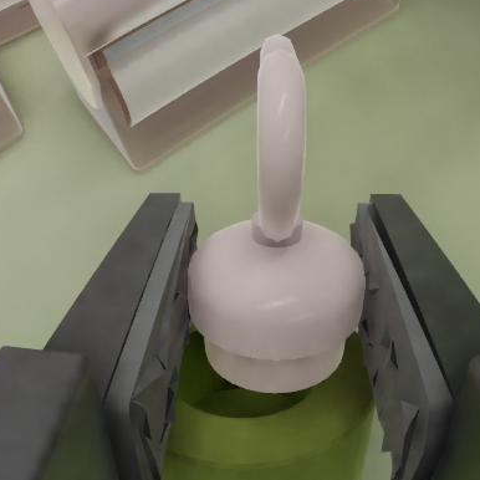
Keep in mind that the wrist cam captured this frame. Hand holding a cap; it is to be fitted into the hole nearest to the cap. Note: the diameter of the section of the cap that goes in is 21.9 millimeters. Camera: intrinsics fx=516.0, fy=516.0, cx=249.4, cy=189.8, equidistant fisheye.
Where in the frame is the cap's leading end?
(274, 344)
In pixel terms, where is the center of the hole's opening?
(243, 363)
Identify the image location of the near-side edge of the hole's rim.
(241, 418)
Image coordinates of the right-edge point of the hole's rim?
(322, 362)
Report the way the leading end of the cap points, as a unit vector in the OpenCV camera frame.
[0.01, 0.92, 0.39]
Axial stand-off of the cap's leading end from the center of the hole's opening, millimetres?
5.7 mm
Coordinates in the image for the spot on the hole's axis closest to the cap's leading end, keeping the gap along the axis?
(242, 332)
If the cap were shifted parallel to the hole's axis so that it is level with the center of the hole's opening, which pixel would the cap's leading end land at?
(274, 376)
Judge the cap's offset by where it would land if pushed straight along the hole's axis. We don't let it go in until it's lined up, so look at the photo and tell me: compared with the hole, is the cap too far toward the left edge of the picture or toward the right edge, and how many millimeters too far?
Toward the right edge, 4.4 mm
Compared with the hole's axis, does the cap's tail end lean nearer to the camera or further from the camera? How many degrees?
4° nearer
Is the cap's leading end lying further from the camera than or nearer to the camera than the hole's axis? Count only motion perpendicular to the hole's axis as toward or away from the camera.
Nearer
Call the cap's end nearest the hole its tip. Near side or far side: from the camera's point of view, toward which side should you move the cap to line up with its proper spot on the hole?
Far side
